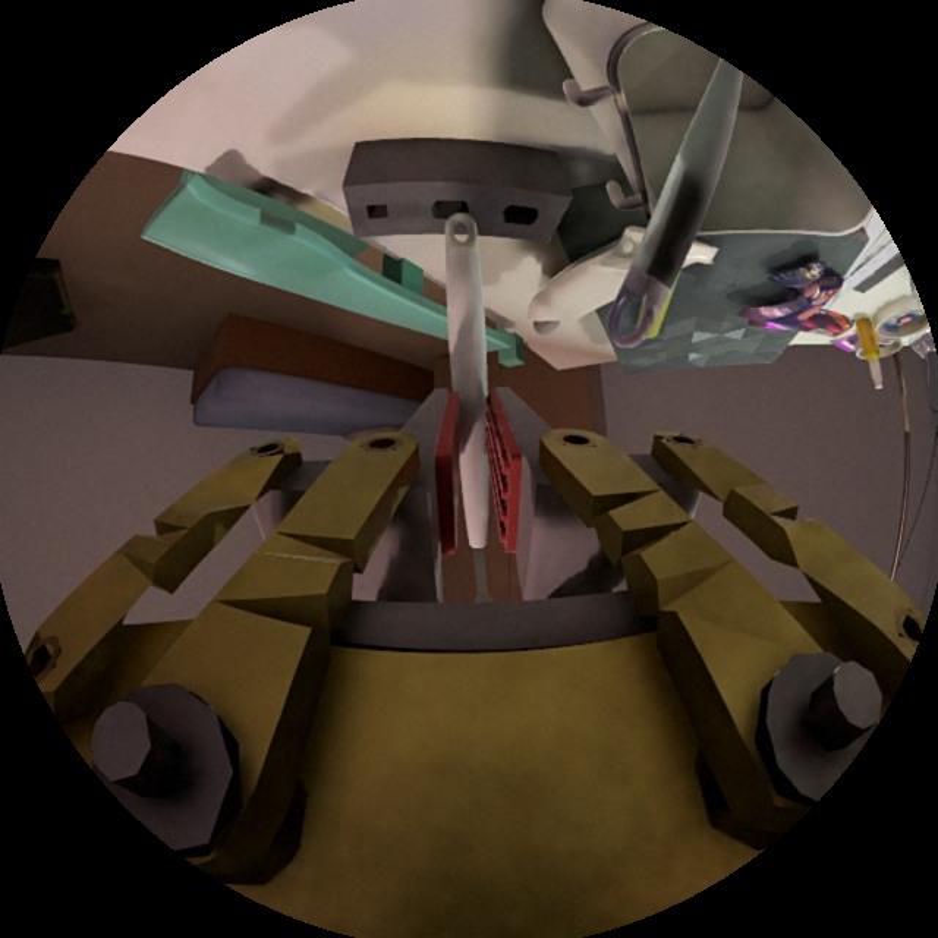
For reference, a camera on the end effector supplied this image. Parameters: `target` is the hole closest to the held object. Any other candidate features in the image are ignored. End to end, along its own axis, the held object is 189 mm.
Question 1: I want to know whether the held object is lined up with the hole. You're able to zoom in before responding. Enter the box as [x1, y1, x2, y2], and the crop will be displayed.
[380, 170, 530, 320]
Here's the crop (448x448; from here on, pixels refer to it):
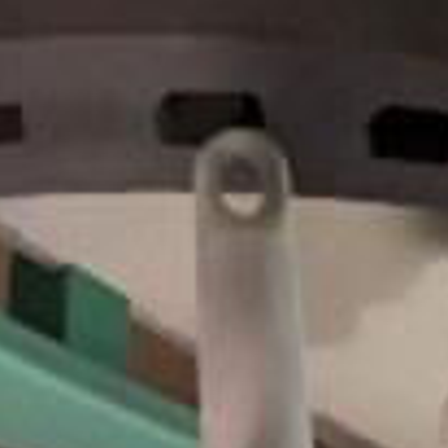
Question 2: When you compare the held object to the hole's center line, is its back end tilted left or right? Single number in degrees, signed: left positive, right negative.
-1
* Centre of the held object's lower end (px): (238, 136)
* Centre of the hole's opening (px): (208, 119)
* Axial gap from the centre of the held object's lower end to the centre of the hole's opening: 4 mm
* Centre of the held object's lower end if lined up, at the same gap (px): (208, 138)
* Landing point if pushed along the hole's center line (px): (237, 117)
